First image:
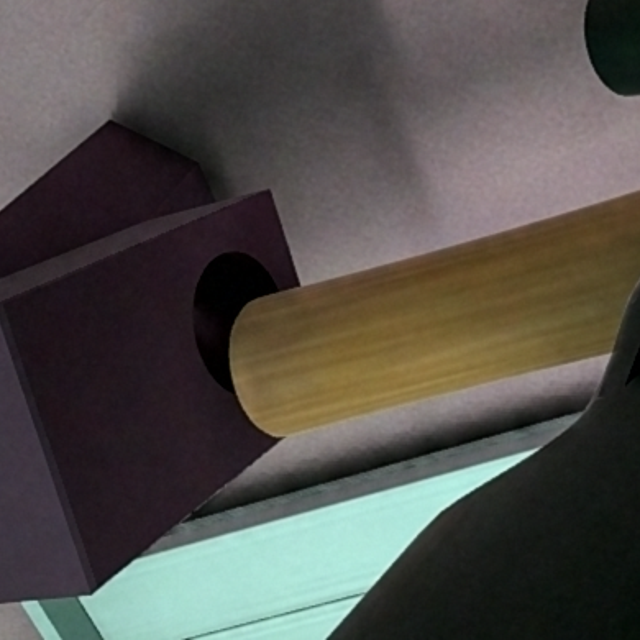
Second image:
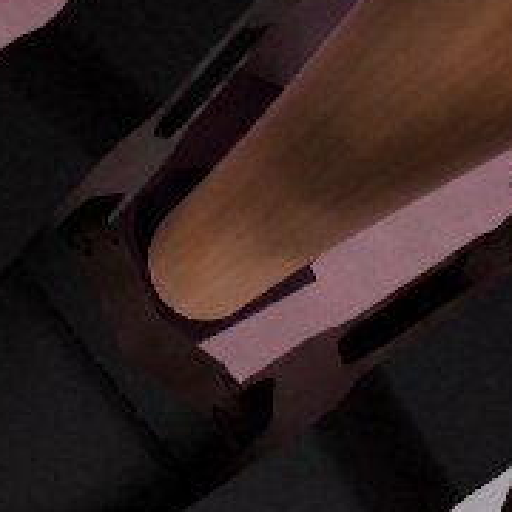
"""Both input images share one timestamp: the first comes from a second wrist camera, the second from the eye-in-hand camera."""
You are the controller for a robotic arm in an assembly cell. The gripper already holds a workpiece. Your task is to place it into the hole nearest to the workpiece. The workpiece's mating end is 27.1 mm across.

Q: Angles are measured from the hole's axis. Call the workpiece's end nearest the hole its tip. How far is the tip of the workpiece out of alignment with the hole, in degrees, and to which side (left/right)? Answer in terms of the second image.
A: 5 degrees, left

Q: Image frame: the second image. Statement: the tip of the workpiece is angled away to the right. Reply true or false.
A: false

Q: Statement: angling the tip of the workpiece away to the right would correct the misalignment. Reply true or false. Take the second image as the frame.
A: true

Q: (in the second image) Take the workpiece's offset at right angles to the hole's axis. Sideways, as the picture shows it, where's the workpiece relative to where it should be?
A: Too far right

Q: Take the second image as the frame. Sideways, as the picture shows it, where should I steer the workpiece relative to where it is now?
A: Further left

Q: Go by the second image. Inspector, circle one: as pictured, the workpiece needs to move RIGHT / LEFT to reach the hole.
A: Left

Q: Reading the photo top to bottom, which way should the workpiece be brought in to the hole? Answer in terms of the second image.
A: Toward the top

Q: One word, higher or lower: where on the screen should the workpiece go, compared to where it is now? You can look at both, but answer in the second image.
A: higher

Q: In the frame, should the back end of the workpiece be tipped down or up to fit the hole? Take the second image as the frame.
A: down
